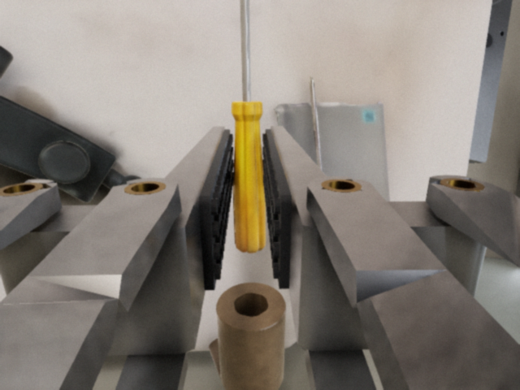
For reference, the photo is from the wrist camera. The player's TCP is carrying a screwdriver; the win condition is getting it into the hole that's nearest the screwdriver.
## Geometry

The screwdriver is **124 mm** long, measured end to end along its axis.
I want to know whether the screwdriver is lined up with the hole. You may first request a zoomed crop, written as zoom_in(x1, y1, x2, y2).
zoom_in(170, 150, 410, 390)
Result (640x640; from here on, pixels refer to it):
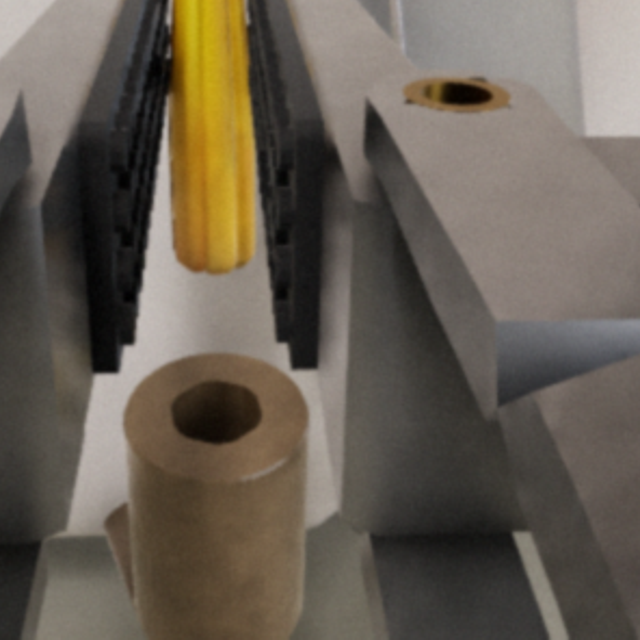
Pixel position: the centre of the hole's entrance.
[216, 411]
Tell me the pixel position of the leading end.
[214, 261]
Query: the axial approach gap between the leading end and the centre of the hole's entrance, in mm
28.8 mm
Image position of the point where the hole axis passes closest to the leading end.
[213, 262]
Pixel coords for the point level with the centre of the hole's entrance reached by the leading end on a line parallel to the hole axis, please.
[216, 410]
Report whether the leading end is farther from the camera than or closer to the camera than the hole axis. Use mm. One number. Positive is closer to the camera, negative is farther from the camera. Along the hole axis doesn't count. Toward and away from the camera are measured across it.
-0.2
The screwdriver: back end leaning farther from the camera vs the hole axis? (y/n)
Yes
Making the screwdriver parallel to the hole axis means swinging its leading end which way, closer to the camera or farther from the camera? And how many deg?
Farther, 6°
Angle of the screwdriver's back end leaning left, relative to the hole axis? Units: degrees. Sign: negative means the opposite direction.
+1
